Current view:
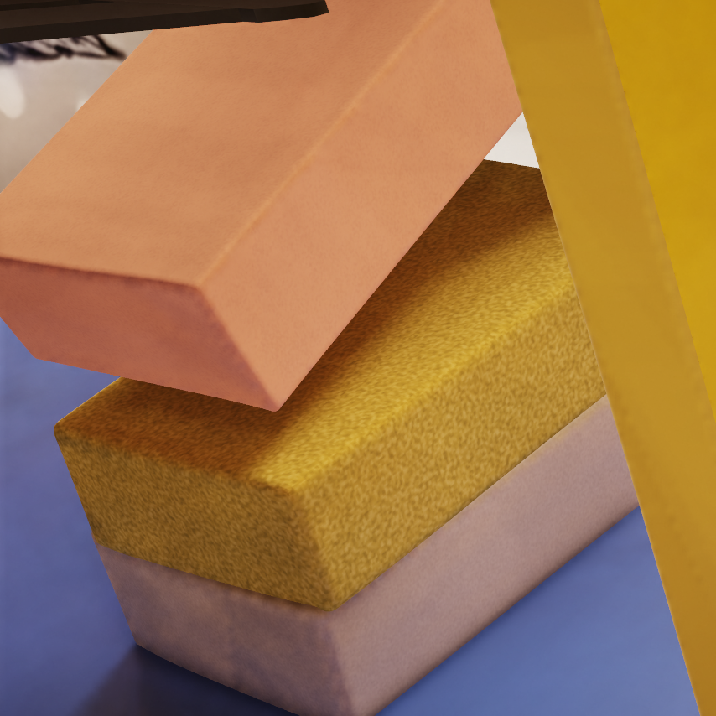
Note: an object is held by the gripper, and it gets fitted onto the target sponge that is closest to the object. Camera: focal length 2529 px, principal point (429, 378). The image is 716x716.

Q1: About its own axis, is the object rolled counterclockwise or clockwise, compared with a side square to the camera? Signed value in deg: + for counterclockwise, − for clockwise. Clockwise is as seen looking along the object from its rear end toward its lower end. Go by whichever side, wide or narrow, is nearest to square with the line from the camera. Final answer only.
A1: 32
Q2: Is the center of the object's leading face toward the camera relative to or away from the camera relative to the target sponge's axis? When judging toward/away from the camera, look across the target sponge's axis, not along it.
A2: away
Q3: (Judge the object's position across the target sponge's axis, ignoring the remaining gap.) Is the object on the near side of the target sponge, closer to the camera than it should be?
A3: No
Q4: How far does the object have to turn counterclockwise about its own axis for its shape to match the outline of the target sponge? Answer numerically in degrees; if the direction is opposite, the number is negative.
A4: 0
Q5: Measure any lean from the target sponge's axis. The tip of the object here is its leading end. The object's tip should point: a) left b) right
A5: a
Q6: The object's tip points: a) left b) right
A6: b
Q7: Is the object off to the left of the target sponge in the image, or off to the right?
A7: It's off to the left.
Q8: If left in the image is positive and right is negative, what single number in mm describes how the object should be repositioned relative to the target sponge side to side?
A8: -4.4 mm
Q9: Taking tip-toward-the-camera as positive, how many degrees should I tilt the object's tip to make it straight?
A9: 9 degrees
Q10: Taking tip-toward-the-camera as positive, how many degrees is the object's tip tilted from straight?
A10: -9 degrees
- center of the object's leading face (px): (311, 198)
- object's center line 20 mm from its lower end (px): (258, 115)
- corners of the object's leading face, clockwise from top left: (339, 22), (598, 27), (279, 413), (28, 367)
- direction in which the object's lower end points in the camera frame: [0.44, 0.71, 0.56]
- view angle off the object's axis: 61 deg
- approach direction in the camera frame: [0.28, 0.86, 0.43]
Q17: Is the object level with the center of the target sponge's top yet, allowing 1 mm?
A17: no
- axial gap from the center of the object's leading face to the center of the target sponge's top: 20.6 mm
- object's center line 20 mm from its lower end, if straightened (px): (277, 99)
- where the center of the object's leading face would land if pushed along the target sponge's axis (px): (344, 297)
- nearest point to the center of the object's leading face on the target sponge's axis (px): (336, 199)
